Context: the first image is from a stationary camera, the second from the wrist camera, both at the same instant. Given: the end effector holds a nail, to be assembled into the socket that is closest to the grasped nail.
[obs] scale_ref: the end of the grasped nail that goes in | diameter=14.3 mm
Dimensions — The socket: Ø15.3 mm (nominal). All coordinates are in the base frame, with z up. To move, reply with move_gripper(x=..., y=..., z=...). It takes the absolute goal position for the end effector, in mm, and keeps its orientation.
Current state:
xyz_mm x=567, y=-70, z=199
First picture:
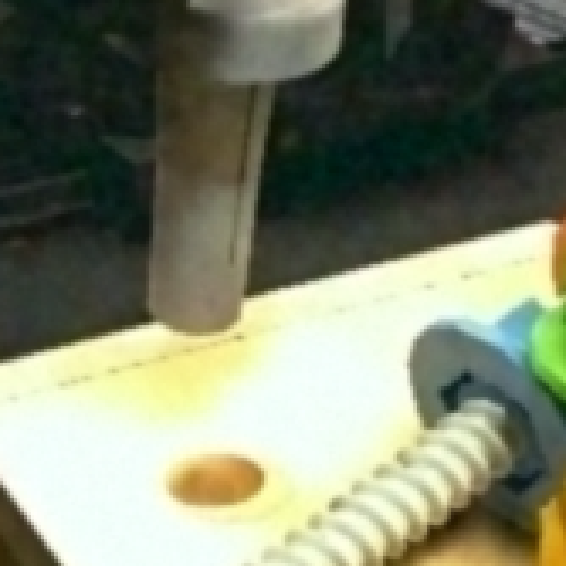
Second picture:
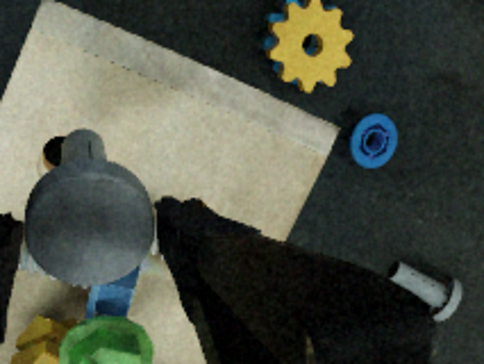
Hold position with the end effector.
move_gripper(x=567, y=-70, z=199)
